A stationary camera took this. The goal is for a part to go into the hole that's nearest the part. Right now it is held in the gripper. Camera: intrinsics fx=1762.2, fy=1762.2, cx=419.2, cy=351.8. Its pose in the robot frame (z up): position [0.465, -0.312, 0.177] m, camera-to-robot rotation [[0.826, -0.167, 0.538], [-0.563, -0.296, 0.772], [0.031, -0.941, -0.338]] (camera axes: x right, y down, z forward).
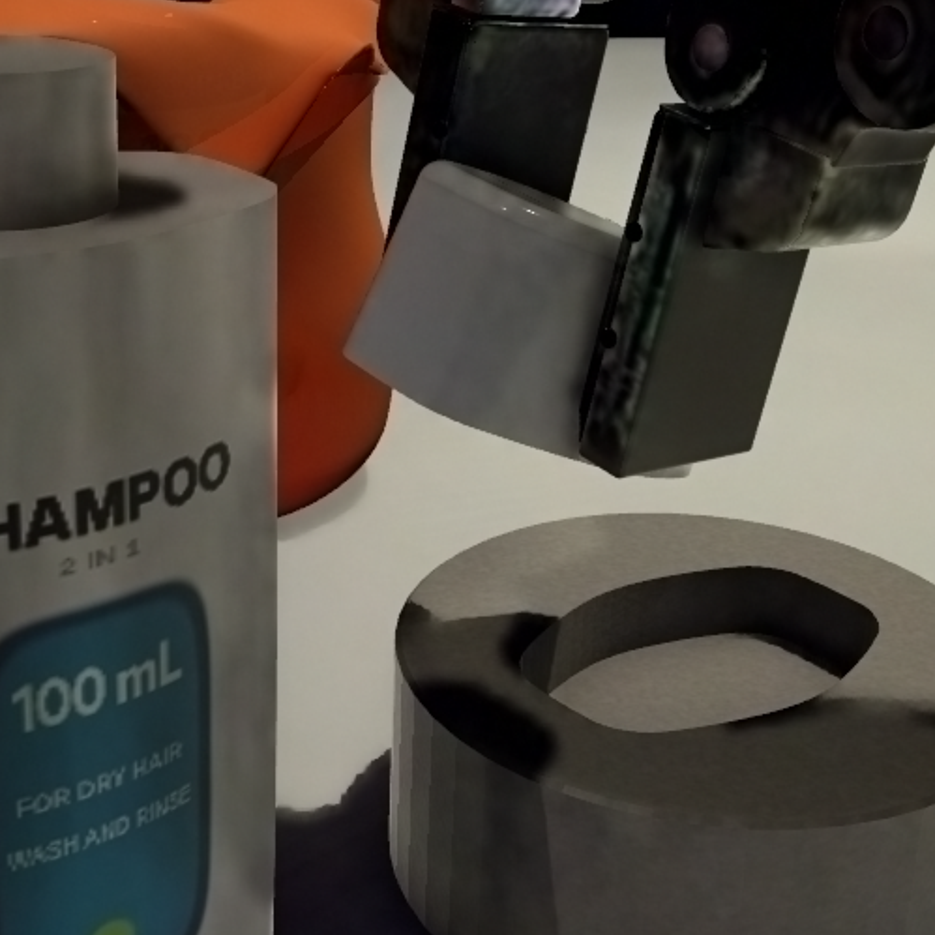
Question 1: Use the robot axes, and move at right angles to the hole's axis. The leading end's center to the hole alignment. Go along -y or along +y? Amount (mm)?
4.4 mm -y
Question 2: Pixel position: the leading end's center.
(522, 414)
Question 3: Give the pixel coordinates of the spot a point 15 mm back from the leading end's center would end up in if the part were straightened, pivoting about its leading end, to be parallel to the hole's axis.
(530, 285)
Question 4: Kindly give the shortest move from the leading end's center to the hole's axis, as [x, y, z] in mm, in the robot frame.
[26.9, -4.4, 0.0]
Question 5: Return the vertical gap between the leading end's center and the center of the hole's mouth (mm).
34.0
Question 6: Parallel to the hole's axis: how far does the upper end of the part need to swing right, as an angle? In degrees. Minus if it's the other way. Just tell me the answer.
-20.2
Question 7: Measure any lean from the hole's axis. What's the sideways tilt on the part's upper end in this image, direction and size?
Right, 20.2°
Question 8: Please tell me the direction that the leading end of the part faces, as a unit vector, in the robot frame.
[-0.40, 0.07, -0.91]
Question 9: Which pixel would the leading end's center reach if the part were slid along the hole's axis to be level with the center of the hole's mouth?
(508, 684)
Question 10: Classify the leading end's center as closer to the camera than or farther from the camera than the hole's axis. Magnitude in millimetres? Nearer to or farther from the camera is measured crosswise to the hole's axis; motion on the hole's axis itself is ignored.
14.8 mm closer
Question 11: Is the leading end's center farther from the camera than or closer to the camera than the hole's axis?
Closer
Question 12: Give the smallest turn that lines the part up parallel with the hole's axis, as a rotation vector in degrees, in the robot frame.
[-4, -24, 0]
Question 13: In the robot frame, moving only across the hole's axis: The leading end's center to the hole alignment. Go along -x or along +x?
+x
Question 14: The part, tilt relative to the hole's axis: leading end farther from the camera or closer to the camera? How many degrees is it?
13.2 degrees closer
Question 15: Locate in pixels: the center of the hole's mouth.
(704, 641)
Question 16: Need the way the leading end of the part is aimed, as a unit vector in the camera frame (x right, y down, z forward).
[-0.40, 0.90, 0.15]
